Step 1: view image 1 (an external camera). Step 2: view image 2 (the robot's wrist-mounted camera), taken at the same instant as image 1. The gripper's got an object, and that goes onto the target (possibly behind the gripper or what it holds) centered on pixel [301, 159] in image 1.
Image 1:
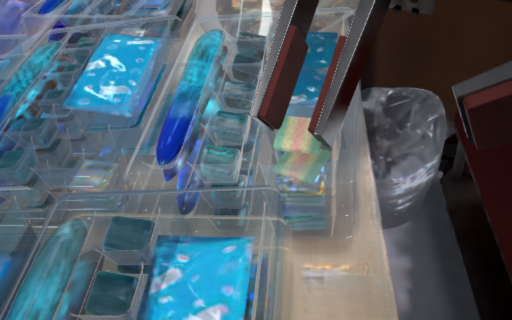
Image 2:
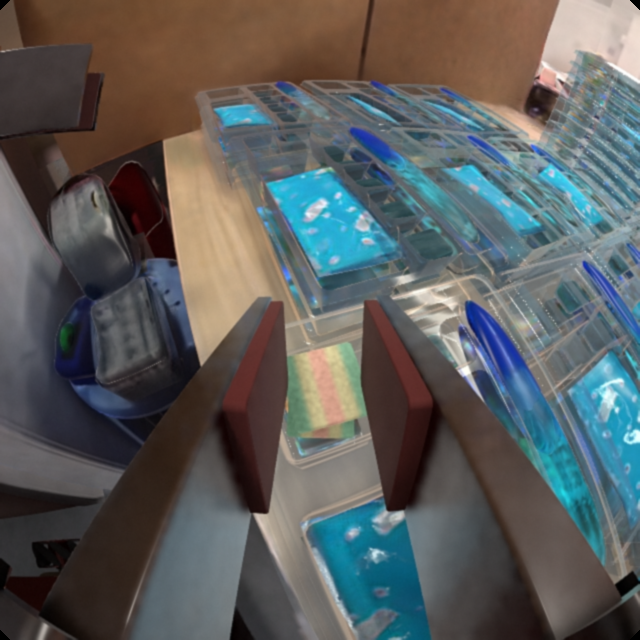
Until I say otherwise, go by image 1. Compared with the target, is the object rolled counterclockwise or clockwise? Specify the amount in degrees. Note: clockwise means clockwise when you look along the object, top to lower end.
Counterclockwise, 16°
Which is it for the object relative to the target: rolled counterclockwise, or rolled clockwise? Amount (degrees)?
Counterclockwise, 16°
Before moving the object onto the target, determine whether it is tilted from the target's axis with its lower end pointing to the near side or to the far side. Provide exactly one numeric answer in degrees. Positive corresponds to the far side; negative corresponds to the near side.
2
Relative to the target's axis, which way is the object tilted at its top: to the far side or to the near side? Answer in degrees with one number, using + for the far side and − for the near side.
-2
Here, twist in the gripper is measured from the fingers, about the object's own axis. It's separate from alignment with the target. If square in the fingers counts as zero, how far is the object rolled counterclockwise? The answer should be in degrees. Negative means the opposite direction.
15
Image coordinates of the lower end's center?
(299, 136)
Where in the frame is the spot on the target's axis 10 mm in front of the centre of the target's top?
(300, 144)
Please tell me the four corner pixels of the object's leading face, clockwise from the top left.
(281, 119), (325, 123), (319, 155), (272, 150)
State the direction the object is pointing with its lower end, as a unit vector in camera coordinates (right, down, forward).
[0.08, 0.69, 0.72]
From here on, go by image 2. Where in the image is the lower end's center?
(325, 387)
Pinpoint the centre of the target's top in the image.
(321, 403)
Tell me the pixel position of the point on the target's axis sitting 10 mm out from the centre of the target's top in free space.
(323, 392)
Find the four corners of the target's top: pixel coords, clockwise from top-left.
(289, 370), (353, 372), (355, 437), (285, 435)
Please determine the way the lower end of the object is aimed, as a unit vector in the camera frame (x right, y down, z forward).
[0.00, 0.55, 0.83]
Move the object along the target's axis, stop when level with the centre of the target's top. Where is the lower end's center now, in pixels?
(321, 404)
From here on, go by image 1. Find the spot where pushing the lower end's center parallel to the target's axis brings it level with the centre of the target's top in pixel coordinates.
(301, 159)
